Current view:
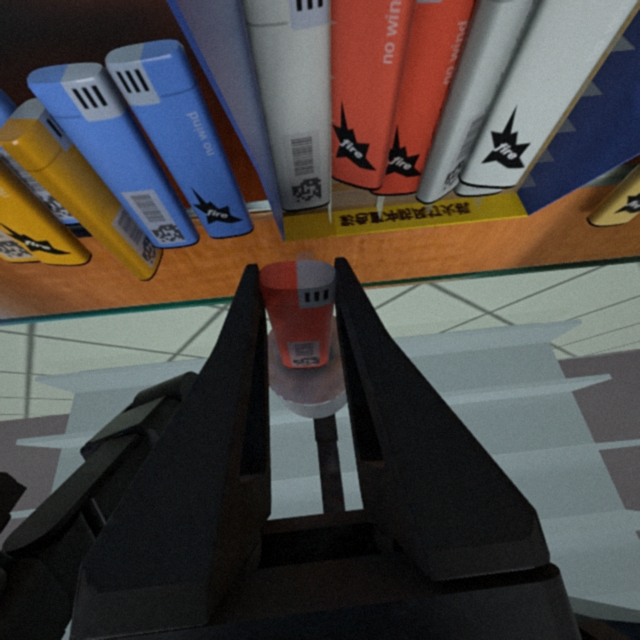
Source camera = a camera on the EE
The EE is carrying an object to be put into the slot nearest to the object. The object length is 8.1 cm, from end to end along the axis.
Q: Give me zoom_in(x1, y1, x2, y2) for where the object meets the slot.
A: zoom_in(240, 280, 370, 410)
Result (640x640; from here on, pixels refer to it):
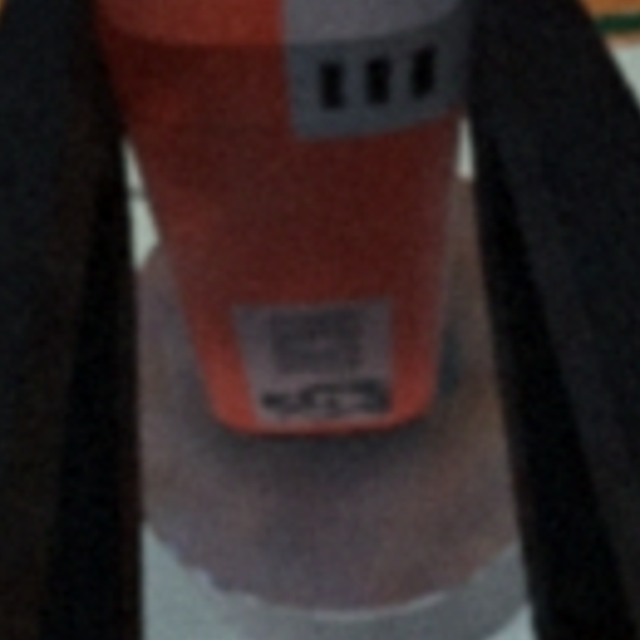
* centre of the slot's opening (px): (345, 367)
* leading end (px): (323, 388)
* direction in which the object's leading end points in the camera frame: [-0.01, 0.44, 0.90]
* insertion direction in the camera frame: [0.05, 0.43, 0.90]
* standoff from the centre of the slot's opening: 0.9 mm
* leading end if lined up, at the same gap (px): (344, 364)
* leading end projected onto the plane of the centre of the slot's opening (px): (323, 390)

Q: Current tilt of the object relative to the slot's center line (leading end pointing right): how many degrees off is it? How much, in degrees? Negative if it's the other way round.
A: -3

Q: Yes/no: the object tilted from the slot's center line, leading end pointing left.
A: yes

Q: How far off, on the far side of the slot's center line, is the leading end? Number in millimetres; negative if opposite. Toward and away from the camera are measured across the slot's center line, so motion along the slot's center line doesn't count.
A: -2.0

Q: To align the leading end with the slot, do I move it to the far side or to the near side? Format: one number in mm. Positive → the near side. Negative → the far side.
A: -2.0
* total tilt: 3 degrees
